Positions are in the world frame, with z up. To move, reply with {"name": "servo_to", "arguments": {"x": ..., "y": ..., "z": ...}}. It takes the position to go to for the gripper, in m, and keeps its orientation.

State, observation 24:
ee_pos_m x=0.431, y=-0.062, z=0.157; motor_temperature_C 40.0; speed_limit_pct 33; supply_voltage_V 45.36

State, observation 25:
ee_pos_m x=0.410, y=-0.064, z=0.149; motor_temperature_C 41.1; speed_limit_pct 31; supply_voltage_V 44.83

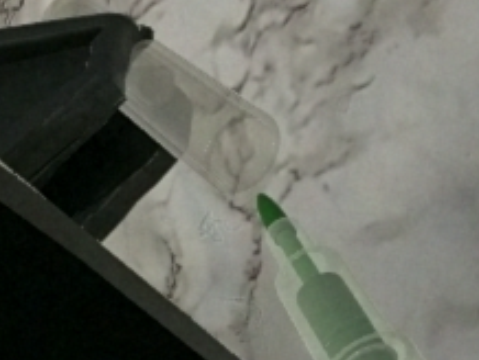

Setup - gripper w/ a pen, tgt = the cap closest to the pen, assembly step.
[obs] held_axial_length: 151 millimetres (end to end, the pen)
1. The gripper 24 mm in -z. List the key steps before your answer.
Now at x=0.410, y=-0.064, z=0.149
Move by x=0.000, y=0.000, z=-0.024
x: 0.410 + 0.000 = 0.410
y: -0.064 + 0.000 = -0.064
z: 0.149 - 0.024 = 0.125
=> {"name": "servo_to", "arguments": {"x": 0.410, "y": -0.064, "z": 0.125}}
